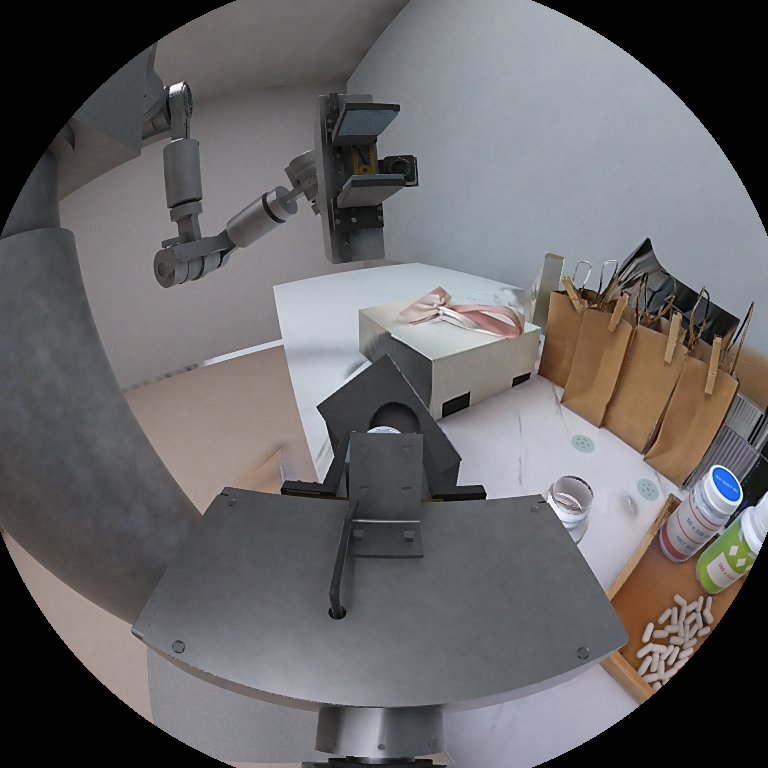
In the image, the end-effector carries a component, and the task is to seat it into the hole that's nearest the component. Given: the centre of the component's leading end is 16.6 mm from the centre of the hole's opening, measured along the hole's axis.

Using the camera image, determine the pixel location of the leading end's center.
[383, 452]
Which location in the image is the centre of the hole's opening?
[393, 428]
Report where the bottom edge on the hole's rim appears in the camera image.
[393, 453]
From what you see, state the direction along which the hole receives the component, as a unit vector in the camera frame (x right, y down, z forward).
[0.18, 0.01, 0.98]
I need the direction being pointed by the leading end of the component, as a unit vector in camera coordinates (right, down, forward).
[-0.01, 0.00, 1.00]
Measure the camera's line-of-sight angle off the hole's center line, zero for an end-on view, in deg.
11.7°
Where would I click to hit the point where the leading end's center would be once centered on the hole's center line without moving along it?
[390, 431]
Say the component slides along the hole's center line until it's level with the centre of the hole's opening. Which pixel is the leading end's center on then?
[387, 447]
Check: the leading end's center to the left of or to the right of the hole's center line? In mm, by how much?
left, 5.1 mm
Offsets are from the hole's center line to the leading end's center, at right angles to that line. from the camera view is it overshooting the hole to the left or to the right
to the left
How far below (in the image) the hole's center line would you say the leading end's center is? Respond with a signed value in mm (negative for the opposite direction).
15.5
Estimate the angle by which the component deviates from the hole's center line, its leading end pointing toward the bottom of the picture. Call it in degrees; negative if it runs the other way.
-1.1
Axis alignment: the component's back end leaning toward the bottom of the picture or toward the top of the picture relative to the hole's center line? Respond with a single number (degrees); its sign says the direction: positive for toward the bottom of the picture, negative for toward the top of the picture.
1.1
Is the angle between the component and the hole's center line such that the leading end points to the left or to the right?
left
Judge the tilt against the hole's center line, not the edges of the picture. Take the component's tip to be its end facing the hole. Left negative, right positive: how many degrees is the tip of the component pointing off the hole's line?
-11.0°
